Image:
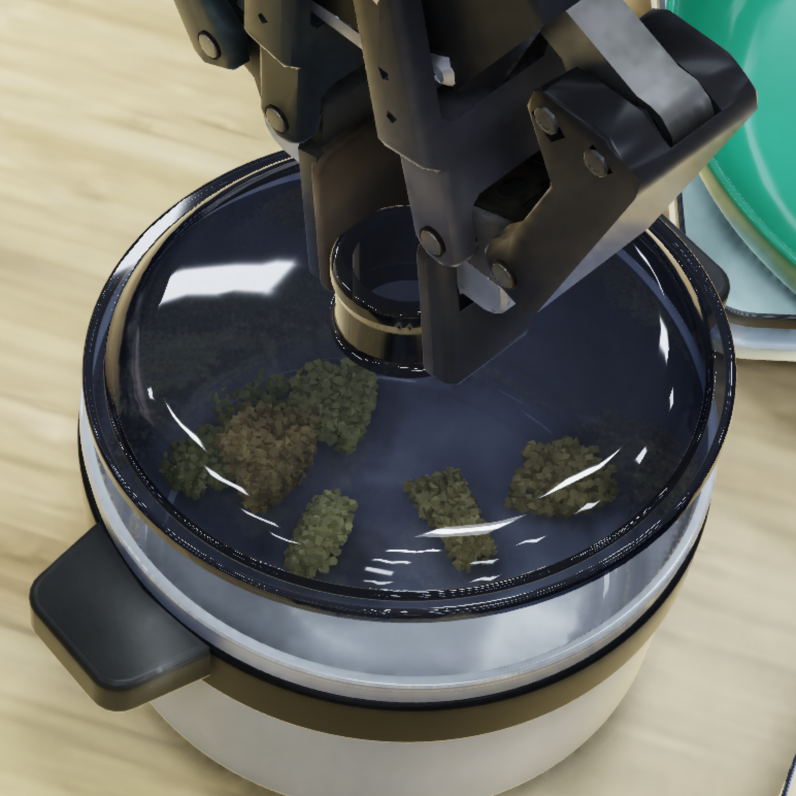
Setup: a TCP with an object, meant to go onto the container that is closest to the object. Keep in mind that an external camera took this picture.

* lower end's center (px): (408, 362)
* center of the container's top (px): (401, 406)
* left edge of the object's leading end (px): (87, 336)
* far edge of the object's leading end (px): (443, 141)
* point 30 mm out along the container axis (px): (414, 312)
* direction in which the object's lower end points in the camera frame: [0.01, 0.70, 0.72]
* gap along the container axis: 13 mm
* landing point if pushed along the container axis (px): (402, 402)
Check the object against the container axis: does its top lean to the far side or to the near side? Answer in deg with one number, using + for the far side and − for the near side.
6
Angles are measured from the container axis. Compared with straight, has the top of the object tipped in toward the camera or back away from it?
It has tipped 6 degrees back away from the camera.
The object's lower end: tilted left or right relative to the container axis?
right
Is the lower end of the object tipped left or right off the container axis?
right
